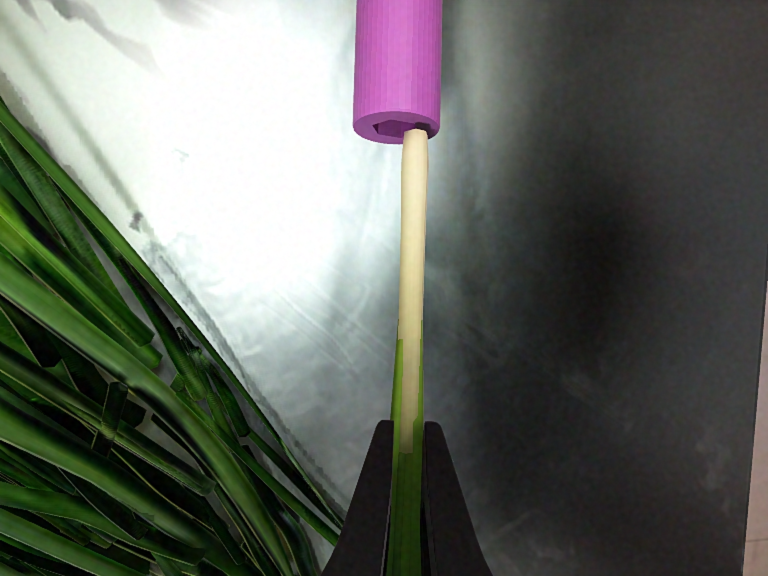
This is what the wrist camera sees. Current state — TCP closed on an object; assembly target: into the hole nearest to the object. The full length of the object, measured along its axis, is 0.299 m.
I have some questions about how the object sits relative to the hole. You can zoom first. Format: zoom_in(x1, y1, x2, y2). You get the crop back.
zoom_in(290, 60, 480, 250)
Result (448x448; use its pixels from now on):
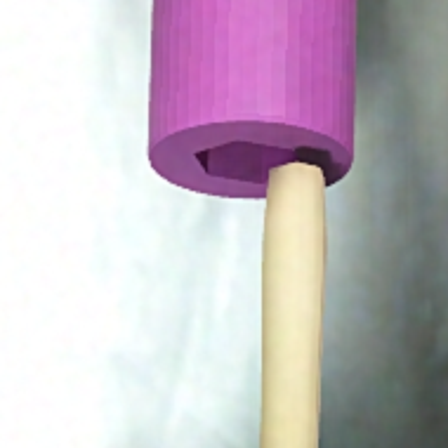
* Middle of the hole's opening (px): (250, 163)
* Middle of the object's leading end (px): (297, 162)
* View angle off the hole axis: 68°
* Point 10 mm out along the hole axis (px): (247, 254)
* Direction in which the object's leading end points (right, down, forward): [0.03, -1.00, 0.09]
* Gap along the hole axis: 1.8 mm
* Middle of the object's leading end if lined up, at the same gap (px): (249, 179)
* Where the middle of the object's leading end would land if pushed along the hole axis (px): (297, 145)
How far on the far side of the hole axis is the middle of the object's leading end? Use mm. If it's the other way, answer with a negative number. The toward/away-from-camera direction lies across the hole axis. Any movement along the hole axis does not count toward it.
-5.0
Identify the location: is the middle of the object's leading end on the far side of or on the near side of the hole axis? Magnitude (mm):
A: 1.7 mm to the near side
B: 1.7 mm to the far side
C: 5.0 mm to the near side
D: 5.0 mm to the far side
C
